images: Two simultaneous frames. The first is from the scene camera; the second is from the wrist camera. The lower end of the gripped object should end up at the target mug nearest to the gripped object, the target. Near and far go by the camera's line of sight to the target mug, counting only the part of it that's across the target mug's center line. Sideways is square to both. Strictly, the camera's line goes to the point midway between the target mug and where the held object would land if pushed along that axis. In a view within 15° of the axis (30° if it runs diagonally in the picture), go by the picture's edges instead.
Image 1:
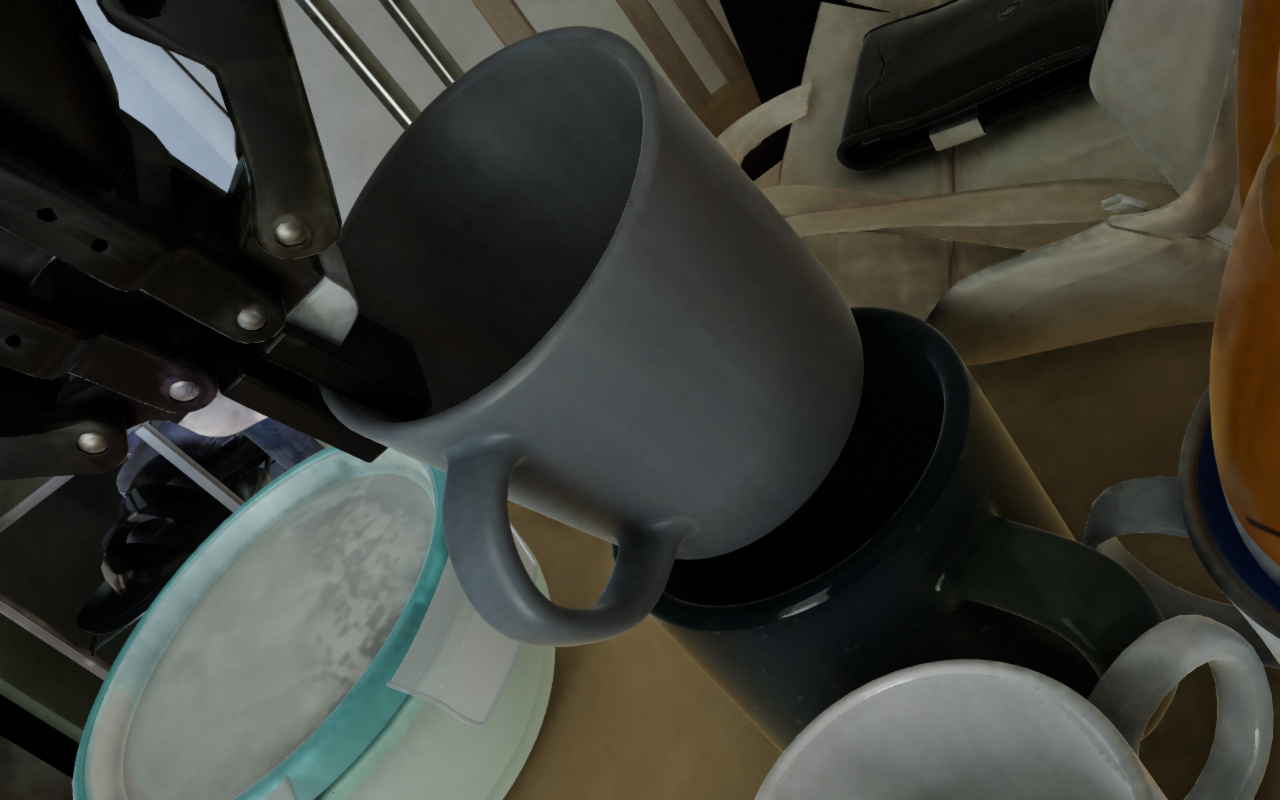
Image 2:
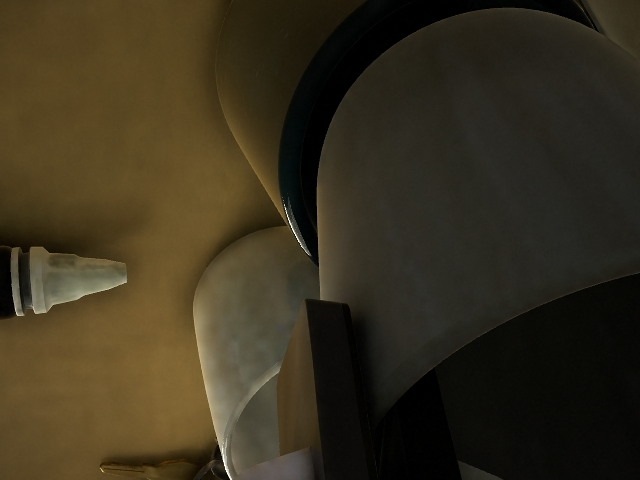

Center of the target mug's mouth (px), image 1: x=773, y=450
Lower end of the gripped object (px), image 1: x=722, y=408
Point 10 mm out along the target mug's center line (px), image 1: x=752, y=423
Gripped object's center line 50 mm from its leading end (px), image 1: x=583, y=306
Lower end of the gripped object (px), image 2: x=475, y=157
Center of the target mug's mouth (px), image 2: x=456, y=154
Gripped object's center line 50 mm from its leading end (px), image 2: x=547, y=304
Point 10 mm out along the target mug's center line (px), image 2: x=474, y=169
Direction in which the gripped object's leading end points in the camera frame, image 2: [-0.10, -0.64, 0.76]
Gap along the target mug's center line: 14.9 mm
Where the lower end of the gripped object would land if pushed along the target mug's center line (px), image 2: x=448, y=136
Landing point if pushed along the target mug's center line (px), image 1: x=754, y=448
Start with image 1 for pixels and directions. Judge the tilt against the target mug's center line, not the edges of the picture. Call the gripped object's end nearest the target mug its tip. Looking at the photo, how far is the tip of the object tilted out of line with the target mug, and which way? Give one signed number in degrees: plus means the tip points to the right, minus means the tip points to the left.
10.4°
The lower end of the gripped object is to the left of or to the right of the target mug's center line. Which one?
Left
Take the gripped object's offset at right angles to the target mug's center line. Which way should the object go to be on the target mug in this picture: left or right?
right
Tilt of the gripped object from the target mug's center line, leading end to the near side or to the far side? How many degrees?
Far side, 11.5°
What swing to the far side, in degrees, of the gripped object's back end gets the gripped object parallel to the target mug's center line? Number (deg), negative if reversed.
11.5
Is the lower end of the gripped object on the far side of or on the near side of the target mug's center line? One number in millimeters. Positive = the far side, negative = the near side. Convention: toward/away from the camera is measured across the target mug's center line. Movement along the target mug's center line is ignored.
5.4
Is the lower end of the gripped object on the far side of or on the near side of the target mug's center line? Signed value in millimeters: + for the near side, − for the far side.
-5.4
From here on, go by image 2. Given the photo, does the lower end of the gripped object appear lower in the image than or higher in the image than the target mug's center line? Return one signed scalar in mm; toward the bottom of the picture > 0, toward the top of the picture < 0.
-2.5
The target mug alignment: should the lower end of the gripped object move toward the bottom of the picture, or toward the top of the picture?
Down
